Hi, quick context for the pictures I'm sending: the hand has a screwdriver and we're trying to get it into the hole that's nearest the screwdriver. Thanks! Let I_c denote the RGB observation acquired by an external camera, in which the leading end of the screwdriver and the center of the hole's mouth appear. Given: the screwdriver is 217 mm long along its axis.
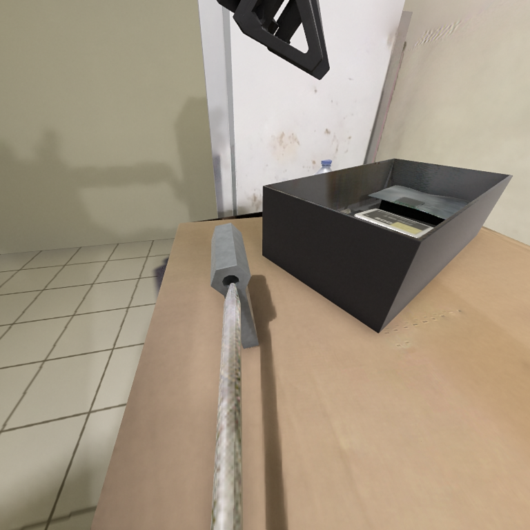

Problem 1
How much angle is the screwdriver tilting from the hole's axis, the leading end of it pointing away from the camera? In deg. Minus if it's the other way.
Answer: -8
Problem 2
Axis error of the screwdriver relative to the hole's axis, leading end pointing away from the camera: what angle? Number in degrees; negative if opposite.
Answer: -8
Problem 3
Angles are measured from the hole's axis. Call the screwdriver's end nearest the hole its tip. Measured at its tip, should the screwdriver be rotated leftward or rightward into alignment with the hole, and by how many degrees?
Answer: Leftward, 5°
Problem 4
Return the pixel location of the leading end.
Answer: [232, 284]
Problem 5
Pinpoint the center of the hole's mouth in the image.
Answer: [230, 281]
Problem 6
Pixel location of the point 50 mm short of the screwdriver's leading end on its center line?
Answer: [229, 468]
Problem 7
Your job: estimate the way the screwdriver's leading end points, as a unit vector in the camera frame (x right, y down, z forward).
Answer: [-0.09, -0.67, 0.74]
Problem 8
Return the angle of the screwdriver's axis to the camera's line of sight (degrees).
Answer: 47°
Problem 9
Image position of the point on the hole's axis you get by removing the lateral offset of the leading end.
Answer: [231, 284]
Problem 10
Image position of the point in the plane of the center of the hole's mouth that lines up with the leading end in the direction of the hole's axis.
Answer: [232, 281]
